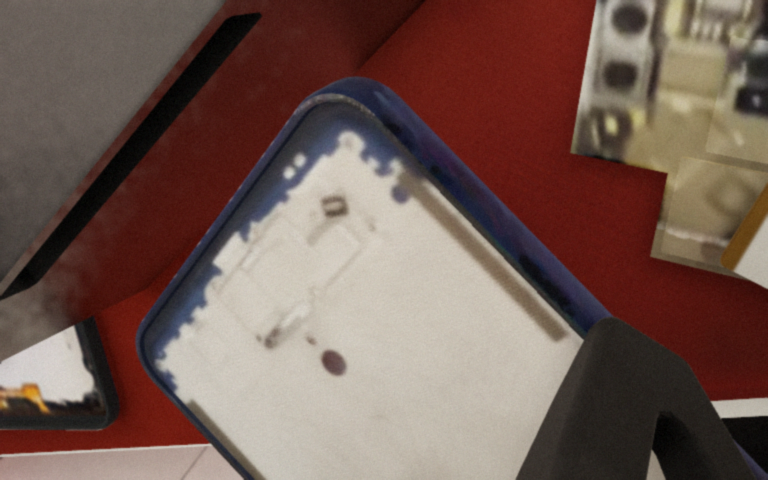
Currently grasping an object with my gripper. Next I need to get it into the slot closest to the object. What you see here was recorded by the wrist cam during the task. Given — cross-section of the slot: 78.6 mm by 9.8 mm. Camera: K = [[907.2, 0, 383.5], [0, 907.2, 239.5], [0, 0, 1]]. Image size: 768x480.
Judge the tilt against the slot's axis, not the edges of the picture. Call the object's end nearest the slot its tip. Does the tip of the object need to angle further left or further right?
Further right
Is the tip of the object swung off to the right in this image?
No.
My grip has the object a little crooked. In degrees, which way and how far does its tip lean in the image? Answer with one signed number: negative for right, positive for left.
5°
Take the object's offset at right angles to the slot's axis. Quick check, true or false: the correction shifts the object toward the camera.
False
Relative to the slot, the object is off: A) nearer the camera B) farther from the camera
A
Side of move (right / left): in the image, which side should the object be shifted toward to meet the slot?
Left
